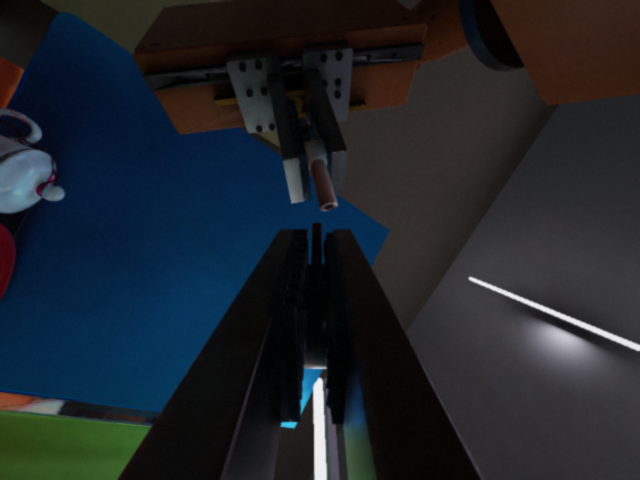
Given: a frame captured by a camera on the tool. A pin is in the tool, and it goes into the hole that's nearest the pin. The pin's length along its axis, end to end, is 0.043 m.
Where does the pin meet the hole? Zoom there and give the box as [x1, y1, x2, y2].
[260, 180, 410, 330]
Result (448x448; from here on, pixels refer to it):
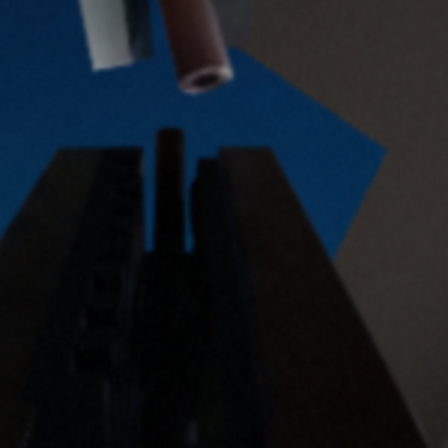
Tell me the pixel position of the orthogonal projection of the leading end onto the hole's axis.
[215, 124]
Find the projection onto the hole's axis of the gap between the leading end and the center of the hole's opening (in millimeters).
6.0
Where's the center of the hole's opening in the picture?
[205, 79]
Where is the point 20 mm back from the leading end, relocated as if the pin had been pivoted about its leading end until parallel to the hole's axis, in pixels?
[204, 305]
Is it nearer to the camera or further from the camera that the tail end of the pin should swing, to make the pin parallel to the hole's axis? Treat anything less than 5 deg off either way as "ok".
ok
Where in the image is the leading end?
[170, 131]
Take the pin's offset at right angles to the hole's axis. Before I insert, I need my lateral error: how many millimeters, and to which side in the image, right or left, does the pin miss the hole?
5.2 mm, left
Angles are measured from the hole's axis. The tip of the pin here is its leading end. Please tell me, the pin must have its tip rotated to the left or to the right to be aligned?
To the left.
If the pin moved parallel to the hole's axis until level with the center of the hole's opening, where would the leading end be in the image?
[161, 84]
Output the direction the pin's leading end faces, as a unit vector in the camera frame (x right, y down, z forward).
[0.00, -0.93, 0.37]
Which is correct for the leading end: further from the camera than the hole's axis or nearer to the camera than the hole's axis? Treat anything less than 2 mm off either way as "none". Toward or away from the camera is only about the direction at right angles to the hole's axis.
none
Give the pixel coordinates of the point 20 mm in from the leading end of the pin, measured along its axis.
[168, 307]
